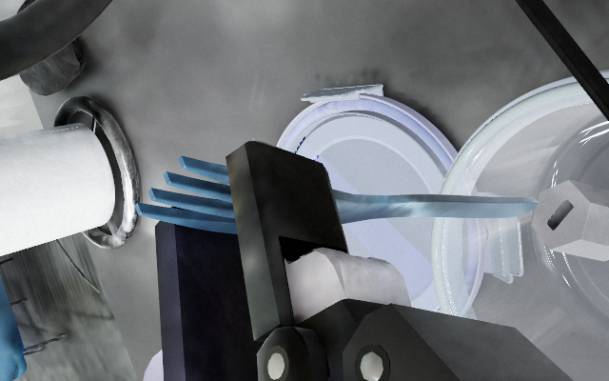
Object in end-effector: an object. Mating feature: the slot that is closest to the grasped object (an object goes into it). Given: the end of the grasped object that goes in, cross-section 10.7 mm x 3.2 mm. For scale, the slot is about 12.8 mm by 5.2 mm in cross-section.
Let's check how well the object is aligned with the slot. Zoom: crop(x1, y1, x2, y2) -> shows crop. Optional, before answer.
crop(429, 130, 609, 310)
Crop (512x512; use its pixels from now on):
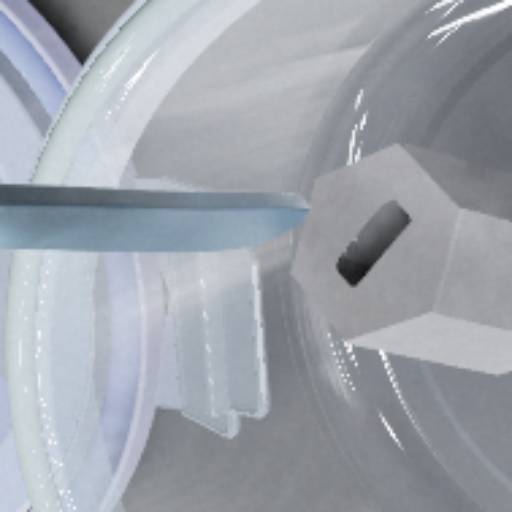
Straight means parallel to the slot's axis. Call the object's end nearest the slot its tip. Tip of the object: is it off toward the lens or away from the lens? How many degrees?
Away from the lens, 20°
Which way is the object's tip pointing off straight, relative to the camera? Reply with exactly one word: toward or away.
away
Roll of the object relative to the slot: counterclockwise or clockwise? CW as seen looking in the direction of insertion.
clockwise
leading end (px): (286, 220)
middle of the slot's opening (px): (371, 242)
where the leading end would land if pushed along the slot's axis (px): (373, 242)
